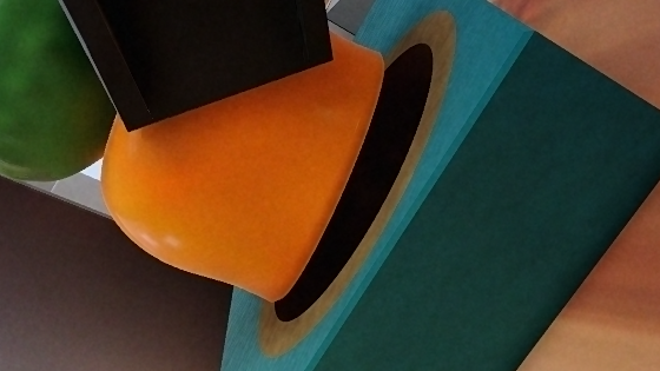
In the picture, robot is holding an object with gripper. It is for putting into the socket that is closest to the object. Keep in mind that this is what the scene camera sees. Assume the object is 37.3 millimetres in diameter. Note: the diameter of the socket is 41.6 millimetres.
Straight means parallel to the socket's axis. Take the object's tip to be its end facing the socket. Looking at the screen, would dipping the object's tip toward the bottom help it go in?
Yes

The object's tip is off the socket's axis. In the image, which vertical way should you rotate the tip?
Down

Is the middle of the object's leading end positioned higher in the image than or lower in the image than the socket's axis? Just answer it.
Lower

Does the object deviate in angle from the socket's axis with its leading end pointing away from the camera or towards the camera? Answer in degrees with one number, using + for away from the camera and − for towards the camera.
-5

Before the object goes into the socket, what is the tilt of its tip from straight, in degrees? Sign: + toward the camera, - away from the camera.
+5°

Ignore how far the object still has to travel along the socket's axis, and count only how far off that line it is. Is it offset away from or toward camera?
Away
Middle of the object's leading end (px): (328, 179)
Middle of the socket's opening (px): (347, 180)
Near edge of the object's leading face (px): (345, 189)
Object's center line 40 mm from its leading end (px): (41, 54)
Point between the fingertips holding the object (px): (221, 138)
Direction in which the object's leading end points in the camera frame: [0.90, 0.39, 0.20]
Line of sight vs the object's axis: 83°
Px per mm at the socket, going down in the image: 7.4
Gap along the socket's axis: 2.0 mm
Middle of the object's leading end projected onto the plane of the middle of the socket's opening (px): (340, 185)
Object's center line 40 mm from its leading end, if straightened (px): (45, 31)
